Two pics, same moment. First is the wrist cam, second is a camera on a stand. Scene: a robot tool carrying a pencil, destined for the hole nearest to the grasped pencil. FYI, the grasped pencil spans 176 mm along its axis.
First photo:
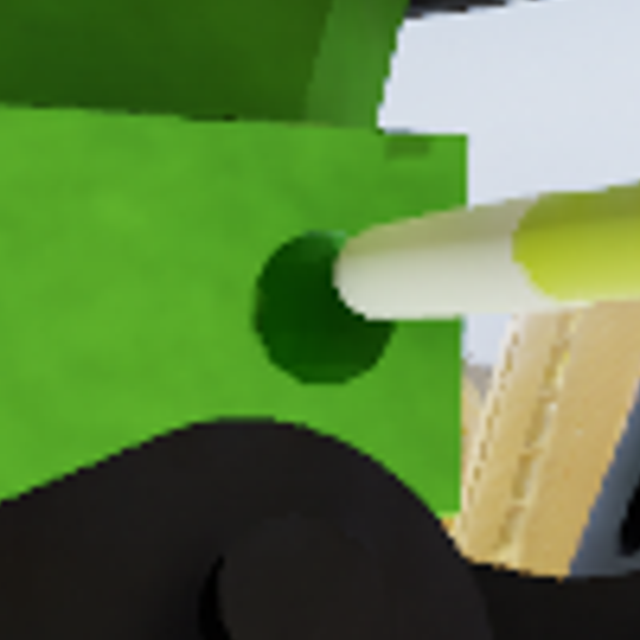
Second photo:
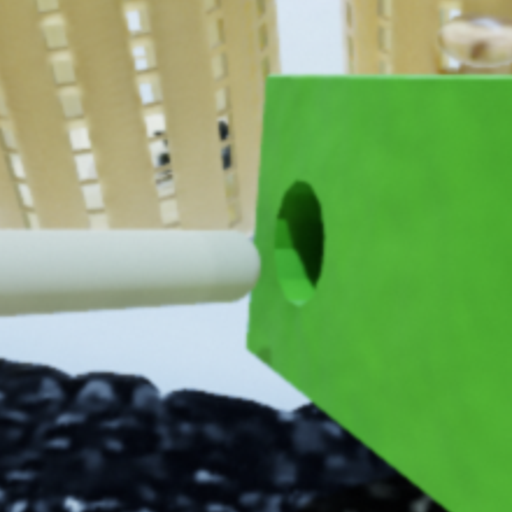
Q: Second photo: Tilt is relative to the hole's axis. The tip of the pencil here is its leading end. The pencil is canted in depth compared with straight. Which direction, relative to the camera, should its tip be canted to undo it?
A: Toward the camera

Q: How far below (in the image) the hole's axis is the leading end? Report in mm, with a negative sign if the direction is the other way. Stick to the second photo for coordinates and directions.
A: 2.4

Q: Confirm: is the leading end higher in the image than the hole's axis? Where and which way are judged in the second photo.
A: No

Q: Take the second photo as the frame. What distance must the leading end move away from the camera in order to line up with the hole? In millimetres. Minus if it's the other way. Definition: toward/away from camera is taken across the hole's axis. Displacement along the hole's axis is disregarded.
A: -2.9

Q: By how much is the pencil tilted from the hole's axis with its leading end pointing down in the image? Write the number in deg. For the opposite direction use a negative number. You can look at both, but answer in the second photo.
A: -1.7

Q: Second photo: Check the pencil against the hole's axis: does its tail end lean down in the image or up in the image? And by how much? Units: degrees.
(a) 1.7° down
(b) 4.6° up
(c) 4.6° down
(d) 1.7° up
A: a
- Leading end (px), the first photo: (375, 273)
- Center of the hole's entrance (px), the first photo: (324, 308)
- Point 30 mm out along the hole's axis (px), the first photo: (486, 301)
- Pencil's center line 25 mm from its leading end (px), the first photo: (443, 265)
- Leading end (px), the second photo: (247, 265)
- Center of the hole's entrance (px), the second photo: (297, 243)
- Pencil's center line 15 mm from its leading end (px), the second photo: (114, 269)
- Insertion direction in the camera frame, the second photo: [0.94, 0.00, 0.34]
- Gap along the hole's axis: 4.4 mm
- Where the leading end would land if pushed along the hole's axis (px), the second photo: (286, 265)
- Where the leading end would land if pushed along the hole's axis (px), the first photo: (353, 275)

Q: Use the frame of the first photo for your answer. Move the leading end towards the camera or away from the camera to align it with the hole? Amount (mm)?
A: 2.7 mm towards
